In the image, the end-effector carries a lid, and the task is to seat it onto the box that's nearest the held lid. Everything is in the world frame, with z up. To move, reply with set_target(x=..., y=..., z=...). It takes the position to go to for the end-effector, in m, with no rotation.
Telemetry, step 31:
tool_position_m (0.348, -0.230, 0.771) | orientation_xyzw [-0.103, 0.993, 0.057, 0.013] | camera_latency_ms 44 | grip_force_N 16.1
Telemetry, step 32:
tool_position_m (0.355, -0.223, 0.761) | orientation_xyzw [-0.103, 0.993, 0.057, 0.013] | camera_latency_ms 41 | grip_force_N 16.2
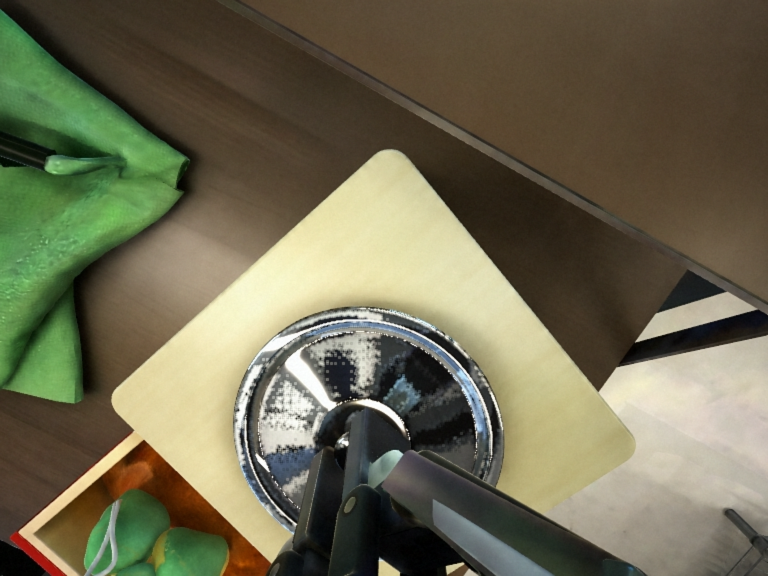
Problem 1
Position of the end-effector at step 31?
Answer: (0.348, -0.230, 0.771)
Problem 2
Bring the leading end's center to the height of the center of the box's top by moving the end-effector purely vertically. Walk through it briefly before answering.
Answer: Now at (0.355, -0.223, 0.761)
Move by (0.000, 0.000, -0.009)
x: 0.355 + 0.000 = 0.355
y: -0.223 + 0.000 = -0.223
z: 0.761 - 0.009 = 0.752
Final answer: set_target(x=0.355, y=-0.223, z=0.752)
